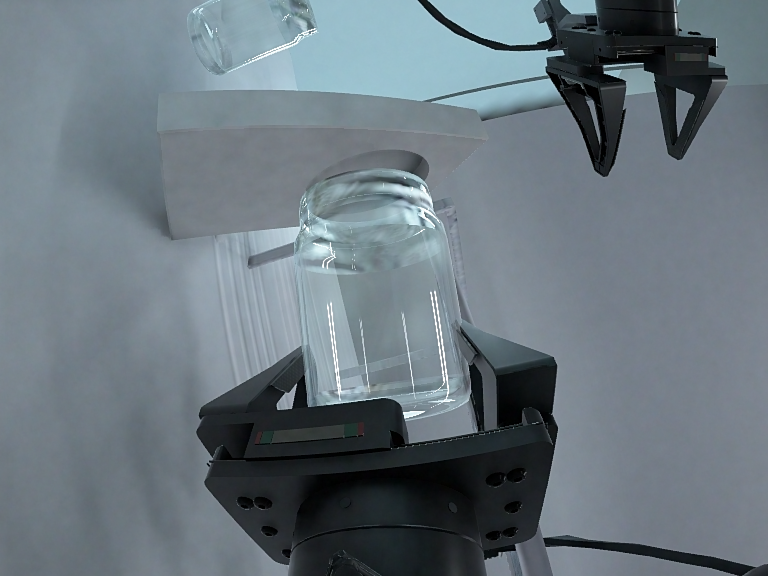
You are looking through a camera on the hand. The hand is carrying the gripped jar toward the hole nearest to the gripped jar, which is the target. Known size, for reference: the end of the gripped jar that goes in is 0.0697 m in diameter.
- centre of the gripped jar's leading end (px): (364,199)
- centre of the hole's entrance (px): (367,185)
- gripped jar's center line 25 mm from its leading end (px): (370,243)
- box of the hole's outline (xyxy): [304, 149, 429, 214]
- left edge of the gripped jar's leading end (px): (302,210)
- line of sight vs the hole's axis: 64°
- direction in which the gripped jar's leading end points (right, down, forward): [-0.13, -0.97, 0.21]
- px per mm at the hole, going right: 1.8
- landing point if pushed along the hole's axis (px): (359,181)
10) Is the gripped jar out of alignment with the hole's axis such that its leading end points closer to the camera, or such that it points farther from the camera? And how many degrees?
1° farther
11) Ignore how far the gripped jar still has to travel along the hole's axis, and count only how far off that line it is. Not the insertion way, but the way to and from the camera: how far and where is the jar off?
7.9 mm too close to the camera
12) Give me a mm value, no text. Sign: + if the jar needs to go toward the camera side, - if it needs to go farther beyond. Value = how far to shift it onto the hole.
-7.9
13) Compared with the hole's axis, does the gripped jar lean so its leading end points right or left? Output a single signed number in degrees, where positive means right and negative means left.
+7
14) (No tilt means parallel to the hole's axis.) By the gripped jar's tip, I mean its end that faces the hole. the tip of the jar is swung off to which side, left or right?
right
